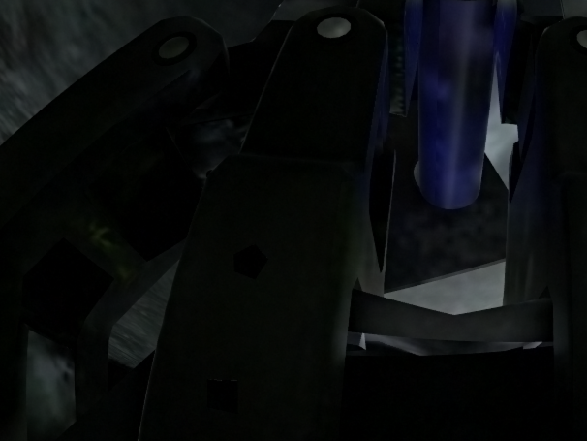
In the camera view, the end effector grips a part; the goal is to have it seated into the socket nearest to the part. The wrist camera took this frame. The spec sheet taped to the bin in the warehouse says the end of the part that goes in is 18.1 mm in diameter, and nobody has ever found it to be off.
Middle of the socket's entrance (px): (446, 175)
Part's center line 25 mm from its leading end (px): (451, 121)
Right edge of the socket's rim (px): (478, 184)
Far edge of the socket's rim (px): (452, 153)
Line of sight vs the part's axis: 41°
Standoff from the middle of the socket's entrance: 7 mm
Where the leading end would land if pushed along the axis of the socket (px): (445, 202)
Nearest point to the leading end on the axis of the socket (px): (450, 159)
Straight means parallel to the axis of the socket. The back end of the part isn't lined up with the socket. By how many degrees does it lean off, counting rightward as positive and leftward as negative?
-9°
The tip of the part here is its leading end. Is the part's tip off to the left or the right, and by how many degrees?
The right, 9°
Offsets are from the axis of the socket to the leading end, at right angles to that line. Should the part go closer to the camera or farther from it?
Farther
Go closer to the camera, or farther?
Farther.
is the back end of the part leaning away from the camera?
no
